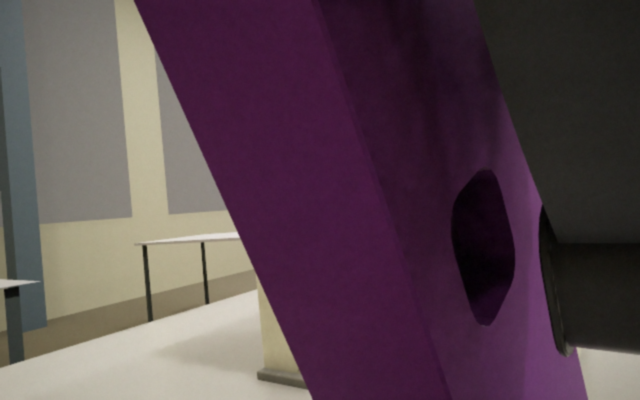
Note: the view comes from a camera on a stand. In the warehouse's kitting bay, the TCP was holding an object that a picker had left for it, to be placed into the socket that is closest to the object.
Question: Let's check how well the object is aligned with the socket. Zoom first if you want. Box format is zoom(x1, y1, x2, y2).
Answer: zoom(330, 90, 640, 400)
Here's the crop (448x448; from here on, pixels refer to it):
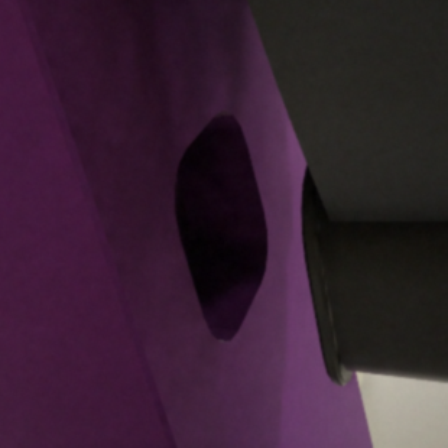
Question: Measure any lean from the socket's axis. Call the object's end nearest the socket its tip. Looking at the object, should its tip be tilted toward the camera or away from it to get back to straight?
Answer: away
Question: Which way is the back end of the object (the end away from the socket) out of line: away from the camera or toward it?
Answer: Away from the camera
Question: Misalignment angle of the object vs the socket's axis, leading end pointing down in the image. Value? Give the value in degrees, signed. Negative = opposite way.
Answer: 0
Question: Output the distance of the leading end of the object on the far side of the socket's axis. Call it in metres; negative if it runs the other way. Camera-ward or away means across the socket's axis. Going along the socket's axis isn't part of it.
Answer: -0.0026
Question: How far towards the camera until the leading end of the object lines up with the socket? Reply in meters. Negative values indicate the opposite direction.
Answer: -0.0026
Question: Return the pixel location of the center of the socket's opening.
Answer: (227, 222)
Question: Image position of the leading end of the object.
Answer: (321, 245)
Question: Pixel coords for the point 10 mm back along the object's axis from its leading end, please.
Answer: (422, 247)
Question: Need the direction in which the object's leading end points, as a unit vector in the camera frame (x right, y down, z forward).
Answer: [-0.78, 0.07, 0.62]
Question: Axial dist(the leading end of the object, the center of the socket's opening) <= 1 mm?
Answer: No
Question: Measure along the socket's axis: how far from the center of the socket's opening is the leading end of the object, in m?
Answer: 0.0122 m
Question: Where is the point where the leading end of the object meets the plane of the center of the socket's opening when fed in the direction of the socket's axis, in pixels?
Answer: (220, 244)
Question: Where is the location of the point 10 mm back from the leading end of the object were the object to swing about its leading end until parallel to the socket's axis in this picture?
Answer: (421, 247)
